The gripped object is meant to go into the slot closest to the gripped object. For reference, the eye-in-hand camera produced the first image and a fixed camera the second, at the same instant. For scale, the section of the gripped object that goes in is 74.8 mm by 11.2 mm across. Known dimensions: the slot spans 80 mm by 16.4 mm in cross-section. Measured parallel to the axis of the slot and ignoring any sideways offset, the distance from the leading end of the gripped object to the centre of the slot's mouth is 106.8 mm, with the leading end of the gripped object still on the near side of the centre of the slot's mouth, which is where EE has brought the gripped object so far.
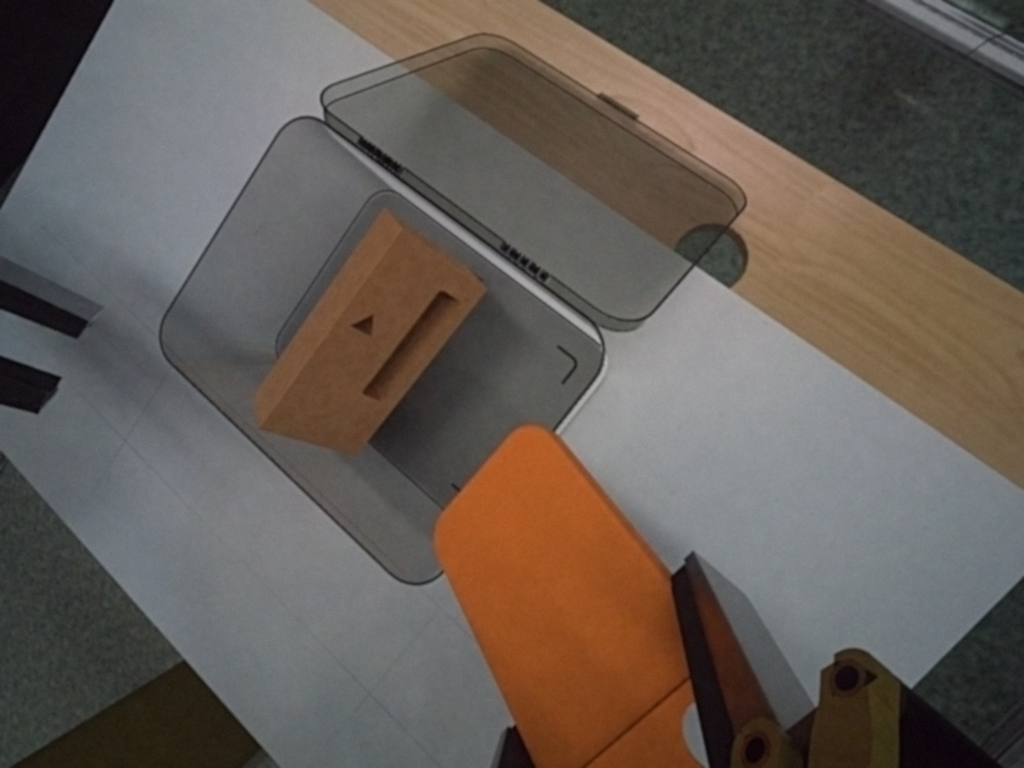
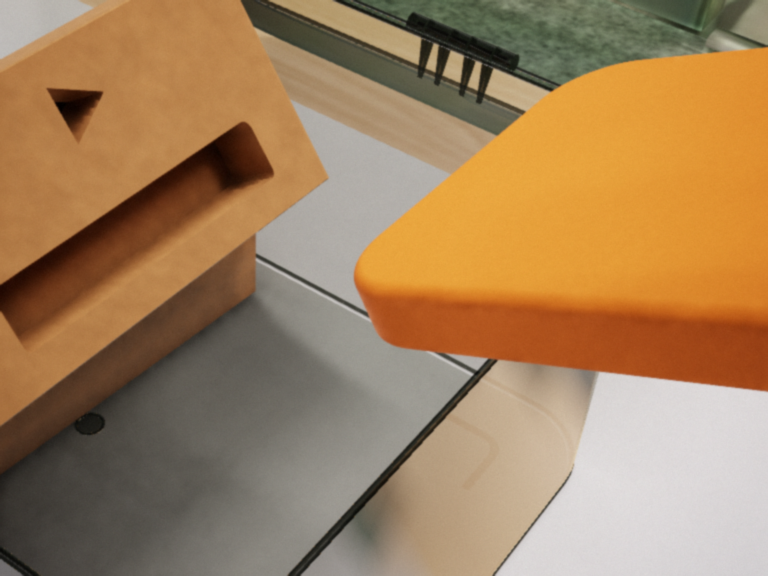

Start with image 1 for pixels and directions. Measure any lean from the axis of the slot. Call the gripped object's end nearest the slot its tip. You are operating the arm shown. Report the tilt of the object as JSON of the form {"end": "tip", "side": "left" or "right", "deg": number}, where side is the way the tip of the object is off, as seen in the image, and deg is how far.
{"end": "tip", "side": "left", "deg": 2}
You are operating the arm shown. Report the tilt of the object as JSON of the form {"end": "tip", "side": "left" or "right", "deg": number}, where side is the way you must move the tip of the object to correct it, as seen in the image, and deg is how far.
{"end": "tip", "side": "right", "deg": 2}
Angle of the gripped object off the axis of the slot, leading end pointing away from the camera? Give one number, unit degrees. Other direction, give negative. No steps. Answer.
-4
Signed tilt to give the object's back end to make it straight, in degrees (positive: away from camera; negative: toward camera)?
-4°
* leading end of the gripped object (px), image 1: x=482, y=474
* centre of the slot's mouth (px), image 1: x=410, y=348
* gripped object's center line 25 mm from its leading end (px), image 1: x=509, y=518
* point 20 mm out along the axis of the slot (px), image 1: x=420, y=366
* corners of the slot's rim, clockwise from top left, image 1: x=440, y=288, x=461, y=302, x=383, y=402, x=360, y=393
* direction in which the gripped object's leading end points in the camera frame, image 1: [-0.49, -0.60, 0.63]
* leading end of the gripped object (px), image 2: x=470, y=191
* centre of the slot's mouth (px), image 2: x=144, y=228
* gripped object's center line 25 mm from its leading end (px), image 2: x=589, y=190
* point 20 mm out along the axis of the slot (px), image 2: x=191, y=223
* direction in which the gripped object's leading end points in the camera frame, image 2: [-0.69, -0.05, 0.73]
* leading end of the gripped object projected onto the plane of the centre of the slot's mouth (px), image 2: x=146, y=228
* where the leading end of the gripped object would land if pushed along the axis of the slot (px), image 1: x=411, y=348
